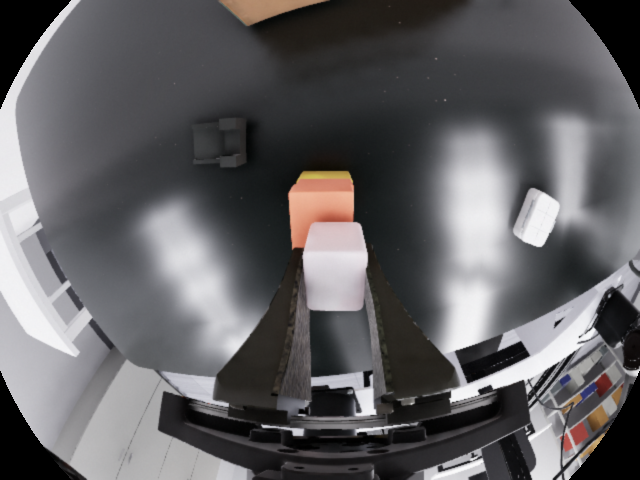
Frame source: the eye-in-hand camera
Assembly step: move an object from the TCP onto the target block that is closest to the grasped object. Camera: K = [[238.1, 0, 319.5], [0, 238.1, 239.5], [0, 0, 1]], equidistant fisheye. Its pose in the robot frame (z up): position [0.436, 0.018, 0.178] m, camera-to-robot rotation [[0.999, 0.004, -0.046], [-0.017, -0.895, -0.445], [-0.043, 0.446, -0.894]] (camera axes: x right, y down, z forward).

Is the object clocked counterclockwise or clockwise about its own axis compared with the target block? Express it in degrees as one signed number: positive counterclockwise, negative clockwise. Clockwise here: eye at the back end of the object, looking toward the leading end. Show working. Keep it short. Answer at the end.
Across its leading end, its midline runs from [311, 249] to [360, 249]
Matched to the target block, that would run from [311, 248] to [360, 249]
So it's rolled about 1° counterclockwise
Answer: 1
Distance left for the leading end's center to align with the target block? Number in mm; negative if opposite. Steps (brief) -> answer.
Leading end at [335, 249], target block at [321, 223]
Gap along the axis ≈ 2.7 mm
Pushed straight on, it lands at [335, 246]
Its miss has a component of 14.7 px right
Scale that way ≈ 1.87 px/mm
Offset = 14.7 / 1.87 = 7.9 mm
Answer: 7.9
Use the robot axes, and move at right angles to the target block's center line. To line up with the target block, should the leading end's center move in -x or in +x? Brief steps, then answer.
Move right ≈ -7.8 mm, along [1.00, -0.02, 0.00]
Move away from the camera ≈ -13.6 mm, along [-0.02, -1.00, 0.00]
x: -7.8 × 1.0 + -13.6 × -0.02 = -7.5 mm
Answer: -x
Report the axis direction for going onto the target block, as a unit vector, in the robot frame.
[0.00, 0.00, -1.00]
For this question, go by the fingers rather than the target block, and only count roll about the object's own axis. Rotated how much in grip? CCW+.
-5°
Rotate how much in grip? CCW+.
+5°
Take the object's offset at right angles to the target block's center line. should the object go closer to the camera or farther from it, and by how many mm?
closer to the camera, 13.6 mm
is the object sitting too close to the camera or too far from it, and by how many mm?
too far from the camera, 13.6 mm
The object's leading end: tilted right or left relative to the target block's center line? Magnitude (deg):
right, 1 degree
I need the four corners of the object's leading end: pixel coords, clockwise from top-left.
[309, 221], [361, 221], [358, 274], [312, 273]
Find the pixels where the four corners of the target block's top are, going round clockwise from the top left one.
[287, 191], [354, 190], [352, 253], [292, 252]
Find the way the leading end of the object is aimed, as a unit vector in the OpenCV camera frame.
[0.07, -0.45, 0.89]
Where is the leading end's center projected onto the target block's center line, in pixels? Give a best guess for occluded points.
[321, 225]
